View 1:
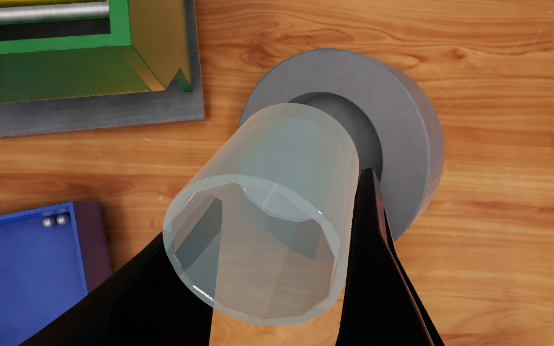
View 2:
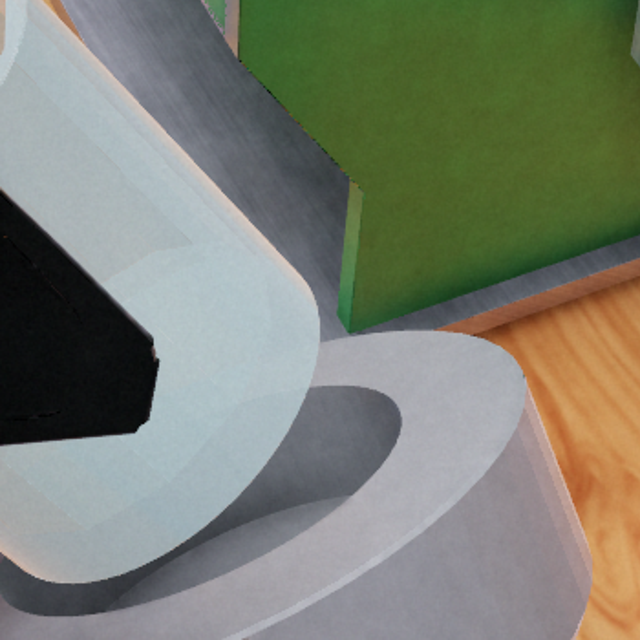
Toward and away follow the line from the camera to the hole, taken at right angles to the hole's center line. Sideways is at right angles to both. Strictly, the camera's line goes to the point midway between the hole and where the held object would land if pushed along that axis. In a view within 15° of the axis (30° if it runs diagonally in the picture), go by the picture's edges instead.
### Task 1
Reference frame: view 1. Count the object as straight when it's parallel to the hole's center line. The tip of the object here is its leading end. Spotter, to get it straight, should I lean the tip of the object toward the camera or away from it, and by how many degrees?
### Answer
Toward the camera, 12°
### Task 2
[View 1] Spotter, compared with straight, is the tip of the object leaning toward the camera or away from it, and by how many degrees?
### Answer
Away from the camera, 12°
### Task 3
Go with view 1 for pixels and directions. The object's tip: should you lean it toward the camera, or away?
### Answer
toward
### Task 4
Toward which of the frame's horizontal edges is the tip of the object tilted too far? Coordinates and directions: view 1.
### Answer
Toward the top edge
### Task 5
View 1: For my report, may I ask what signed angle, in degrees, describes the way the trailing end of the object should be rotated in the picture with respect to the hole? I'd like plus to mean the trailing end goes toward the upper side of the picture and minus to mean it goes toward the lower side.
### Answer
+22°
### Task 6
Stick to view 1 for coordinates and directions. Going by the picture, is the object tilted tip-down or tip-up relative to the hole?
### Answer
tip-up
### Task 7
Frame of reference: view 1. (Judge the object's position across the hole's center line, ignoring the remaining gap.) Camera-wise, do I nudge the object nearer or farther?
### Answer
nearer
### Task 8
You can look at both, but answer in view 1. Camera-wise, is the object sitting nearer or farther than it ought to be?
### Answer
farther
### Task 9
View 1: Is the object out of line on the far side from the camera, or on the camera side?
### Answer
On the far side from the camera, 6 mm.
